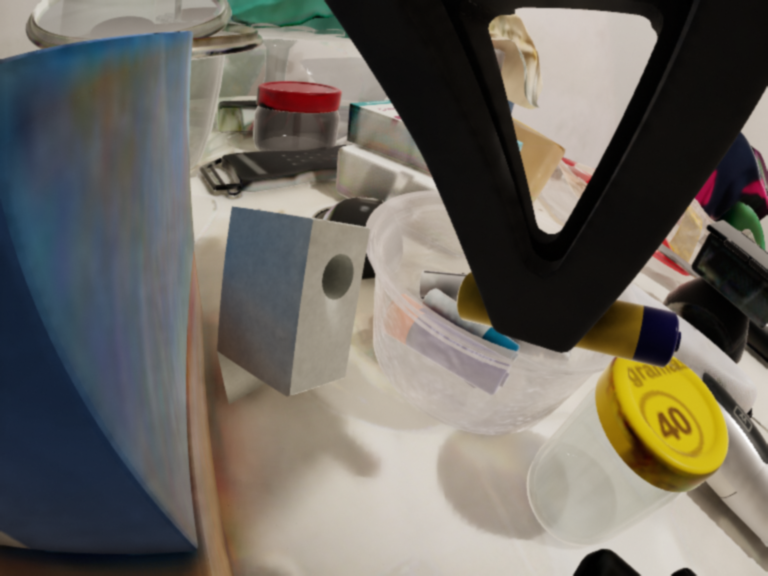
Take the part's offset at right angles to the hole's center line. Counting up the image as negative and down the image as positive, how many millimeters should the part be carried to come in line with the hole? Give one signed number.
+3 mm

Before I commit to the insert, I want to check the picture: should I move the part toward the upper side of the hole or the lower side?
Move it toward the lower side in the picture.

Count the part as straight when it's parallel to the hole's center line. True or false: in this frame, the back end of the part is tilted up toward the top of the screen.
True

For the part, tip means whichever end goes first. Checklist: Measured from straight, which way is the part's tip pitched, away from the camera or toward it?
The tip is pitched 1.6° away from the camera.

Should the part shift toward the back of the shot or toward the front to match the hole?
Toward the front
